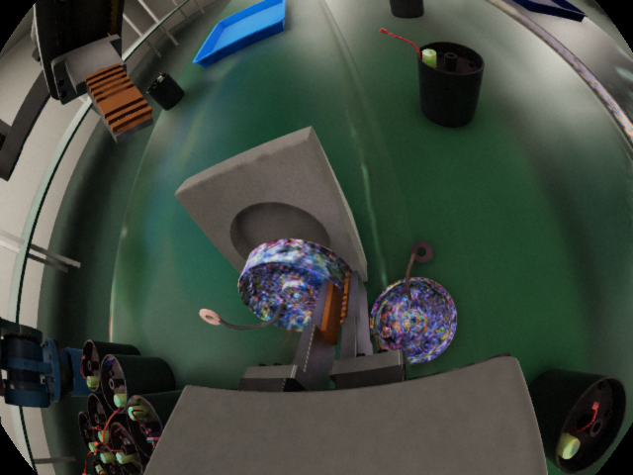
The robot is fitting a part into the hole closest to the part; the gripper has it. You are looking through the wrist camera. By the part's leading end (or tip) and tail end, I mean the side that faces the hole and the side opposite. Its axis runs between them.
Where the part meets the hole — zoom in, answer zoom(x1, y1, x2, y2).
zoom(190, 150, 460, 420)
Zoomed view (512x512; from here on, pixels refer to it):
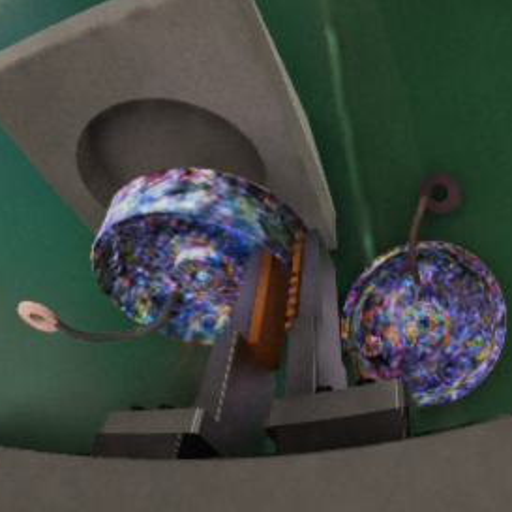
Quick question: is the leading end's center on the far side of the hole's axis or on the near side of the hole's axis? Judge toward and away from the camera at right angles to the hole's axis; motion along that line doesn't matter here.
near side
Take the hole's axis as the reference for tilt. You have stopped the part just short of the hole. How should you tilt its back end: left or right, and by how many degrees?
Right, 4.8°
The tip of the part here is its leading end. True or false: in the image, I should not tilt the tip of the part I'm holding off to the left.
False
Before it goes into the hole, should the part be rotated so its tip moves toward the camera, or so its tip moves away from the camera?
It should be rotated so its tip moves toward the camera.
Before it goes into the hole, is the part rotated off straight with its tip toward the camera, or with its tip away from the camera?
It's rotated with its tip away from the camera.
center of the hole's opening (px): (168, 177)
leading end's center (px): (208, 246)
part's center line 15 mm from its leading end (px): (199, 279)
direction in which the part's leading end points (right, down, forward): [0.15, -0.62, 0.77]
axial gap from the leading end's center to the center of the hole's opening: 34 mm
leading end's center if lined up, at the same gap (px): (151, 244)
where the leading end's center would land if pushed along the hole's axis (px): (219, 177)
